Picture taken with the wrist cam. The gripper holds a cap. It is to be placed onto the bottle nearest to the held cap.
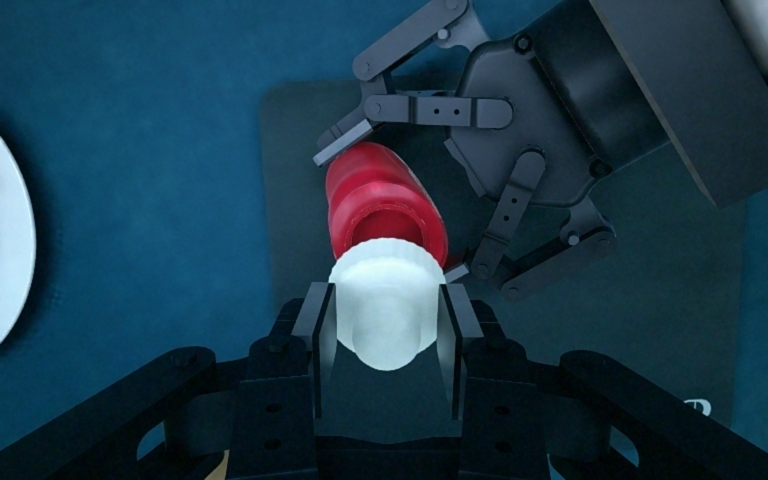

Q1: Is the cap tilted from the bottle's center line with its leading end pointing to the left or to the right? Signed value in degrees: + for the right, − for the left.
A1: 0

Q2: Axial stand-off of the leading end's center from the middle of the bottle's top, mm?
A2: Hard to tell from nearly end-on: about 7 to 26 mm. A look from the side would help.

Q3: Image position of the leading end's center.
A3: [387, 290]

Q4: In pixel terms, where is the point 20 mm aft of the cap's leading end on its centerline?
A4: [386, 326]

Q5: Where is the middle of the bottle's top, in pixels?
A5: [387, 246]

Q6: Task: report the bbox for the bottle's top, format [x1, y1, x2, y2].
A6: [344, 203, 430, 288]

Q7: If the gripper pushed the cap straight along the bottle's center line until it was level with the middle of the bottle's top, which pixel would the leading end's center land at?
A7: [387, 281]

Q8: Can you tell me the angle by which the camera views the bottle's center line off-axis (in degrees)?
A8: 10

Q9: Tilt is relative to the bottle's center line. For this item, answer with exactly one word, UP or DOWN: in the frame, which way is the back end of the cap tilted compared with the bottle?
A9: DOWN

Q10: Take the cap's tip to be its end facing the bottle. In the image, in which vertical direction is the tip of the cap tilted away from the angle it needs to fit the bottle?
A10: Up

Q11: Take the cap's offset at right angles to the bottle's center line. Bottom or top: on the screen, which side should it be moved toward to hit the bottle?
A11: top

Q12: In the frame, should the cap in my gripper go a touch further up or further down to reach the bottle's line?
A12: up

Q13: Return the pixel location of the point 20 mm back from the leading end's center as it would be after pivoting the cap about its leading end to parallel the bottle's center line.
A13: [386, 307]
